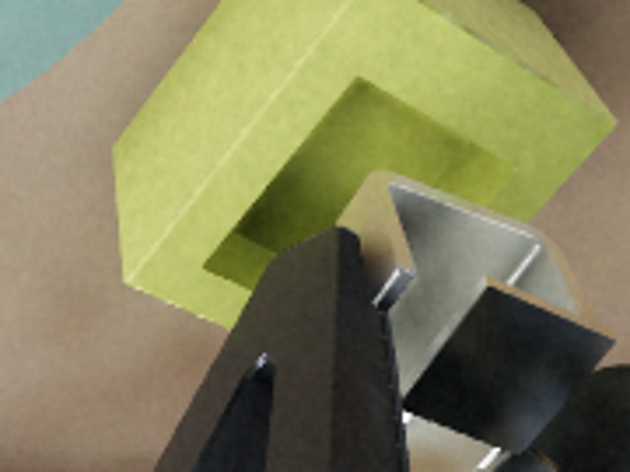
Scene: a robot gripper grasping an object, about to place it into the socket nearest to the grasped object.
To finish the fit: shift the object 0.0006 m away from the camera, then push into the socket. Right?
No. Swing the object's rear end 2° right, pivoting on its leading end. Twist it 8° clockwise, as seen from its rear end. Then make that move, and push it straight in.
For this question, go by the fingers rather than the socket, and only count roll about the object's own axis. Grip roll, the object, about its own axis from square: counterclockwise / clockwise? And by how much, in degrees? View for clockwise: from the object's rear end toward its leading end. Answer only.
Counterclockwise, 7°
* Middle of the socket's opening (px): x=360, y=218
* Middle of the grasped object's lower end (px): x=388, y=299
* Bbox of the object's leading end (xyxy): [232, 161, 548, 418]
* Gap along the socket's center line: 0.0165 m
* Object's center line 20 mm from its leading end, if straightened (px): x=434, y=426
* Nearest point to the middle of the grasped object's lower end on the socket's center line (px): x=391, y=302
